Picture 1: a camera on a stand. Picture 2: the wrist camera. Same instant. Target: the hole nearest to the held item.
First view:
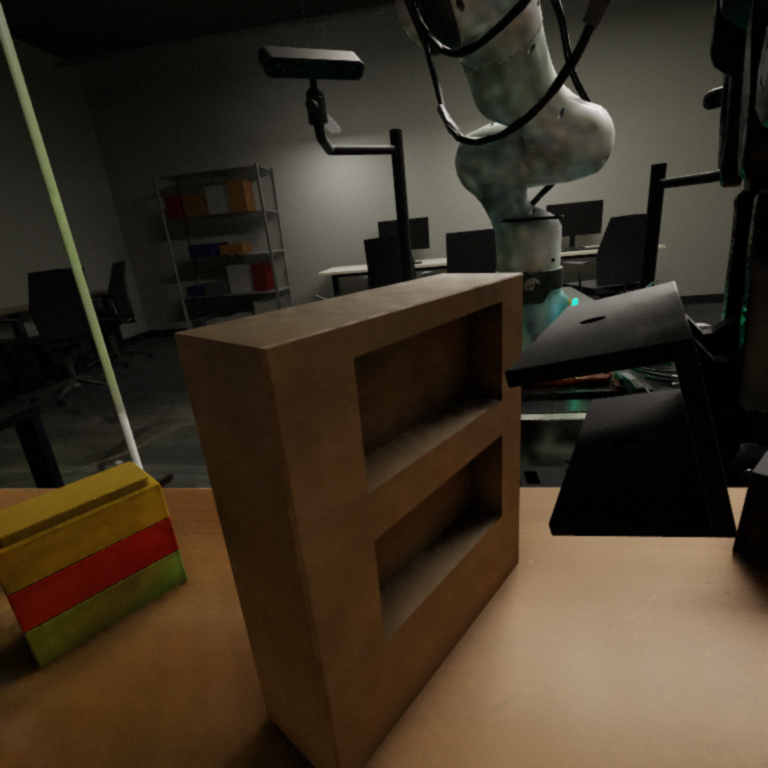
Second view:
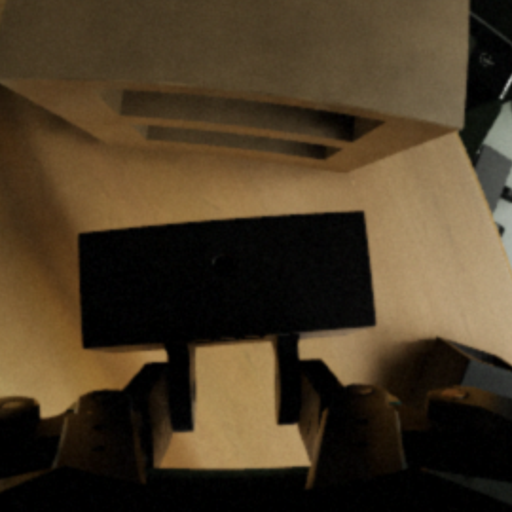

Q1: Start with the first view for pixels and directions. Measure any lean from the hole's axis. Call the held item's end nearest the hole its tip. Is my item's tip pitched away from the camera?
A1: No.
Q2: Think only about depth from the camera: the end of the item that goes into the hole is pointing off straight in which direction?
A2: Toward the camera
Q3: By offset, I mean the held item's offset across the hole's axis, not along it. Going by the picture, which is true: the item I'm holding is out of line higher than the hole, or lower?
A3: higher
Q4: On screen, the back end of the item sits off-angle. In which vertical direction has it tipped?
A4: Up
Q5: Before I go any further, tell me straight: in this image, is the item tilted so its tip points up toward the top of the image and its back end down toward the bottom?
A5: No
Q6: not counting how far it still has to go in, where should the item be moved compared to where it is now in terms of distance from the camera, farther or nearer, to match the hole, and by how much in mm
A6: farther, 1.1 mm
